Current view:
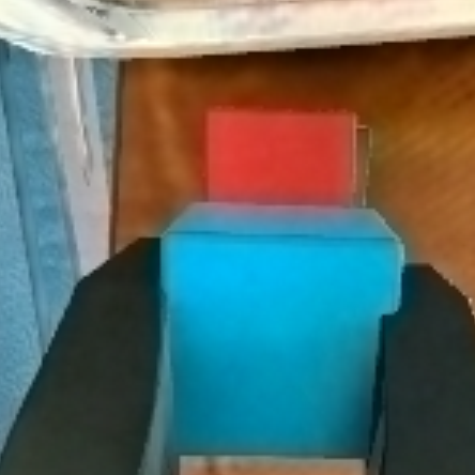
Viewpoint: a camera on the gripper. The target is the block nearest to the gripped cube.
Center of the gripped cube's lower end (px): (280, 297)
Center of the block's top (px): (278, 265)
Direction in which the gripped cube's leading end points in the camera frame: [-0.04, -0.28, 0.96]
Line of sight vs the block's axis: 8.4 deg
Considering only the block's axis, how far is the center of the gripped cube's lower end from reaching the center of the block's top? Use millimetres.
Can't tell exactly when looking along the axis: about 20 to 37 mm. A look from the side would help.
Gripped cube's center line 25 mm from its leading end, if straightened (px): (280, 333)
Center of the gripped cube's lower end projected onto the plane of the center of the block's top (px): (280, 266)
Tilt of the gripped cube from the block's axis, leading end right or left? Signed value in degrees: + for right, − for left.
0.3
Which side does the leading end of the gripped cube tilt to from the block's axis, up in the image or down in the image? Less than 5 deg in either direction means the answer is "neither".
neither
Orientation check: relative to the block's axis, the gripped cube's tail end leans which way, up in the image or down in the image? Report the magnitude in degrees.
Down, 3.2 deg
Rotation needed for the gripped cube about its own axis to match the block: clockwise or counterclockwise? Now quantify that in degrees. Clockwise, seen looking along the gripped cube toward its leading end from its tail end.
Counterclockwise, 1.2 deg
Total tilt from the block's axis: 3.2 deg
